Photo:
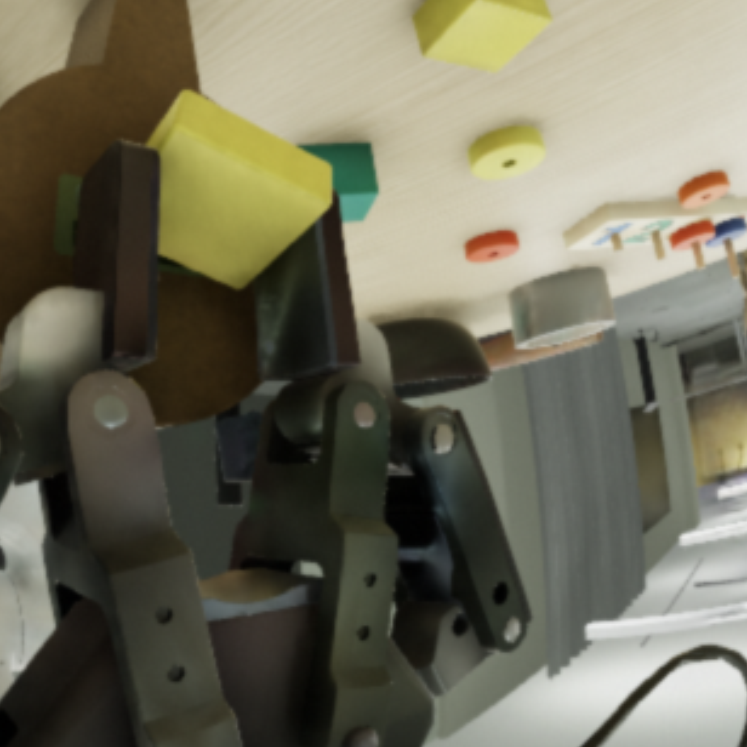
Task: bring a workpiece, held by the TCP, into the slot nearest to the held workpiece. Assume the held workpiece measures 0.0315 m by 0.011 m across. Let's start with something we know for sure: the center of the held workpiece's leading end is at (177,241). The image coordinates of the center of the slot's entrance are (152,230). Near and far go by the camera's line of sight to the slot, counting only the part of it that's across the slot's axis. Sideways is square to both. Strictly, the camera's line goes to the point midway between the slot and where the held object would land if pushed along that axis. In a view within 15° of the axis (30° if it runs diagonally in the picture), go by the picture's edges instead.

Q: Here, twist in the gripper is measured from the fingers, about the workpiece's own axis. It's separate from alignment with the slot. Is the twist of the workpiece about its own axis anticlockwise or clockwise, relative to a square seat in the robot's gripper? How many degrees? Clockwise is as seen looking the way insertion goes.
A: clockwise, 18°
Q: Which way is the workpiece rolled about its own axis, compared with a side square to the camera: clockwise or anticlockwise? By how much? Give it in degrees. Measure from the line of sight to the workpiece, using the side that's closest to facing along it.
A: anticlockwise, 21°
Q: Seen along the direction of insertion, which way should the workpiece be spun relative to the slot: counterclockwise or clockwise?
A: It should be spun counterclockwise.
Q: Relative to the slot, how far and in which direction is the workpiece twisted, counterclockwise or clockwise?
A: It's twisted 19° clockwise.
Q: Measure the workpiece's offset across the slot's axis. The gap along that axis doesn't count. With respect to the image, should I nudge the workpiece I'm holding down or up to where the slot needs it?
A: up
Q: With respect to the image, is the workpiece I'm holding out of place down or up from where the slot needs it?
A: down
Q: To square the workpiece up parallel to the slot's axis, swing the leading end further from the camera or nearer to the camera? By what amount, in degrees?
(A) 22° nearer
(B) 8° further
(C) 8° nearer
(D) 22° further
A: B
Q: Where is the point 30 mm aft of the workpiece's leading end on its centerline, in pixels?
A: (254,152)
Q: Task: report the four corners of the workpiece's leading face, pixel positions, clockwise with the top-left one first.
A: (114,189), (246,252), (240,293), (100,229)
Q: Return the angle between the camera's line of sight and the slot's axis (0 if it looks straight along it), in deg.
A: 33°
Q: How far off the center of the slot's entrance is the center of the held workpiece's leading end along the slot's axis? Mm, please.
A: 4.9 mm
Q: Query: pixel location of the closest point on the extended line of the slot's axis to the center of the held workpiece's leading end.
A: (162,222)
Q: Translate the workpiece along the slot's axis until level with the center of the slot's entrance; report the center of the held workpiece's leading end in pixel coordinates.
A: (166,249)
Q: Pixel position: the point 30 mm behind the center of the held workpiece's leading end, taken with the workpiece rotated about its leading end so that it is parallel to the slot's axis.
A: (261,186)
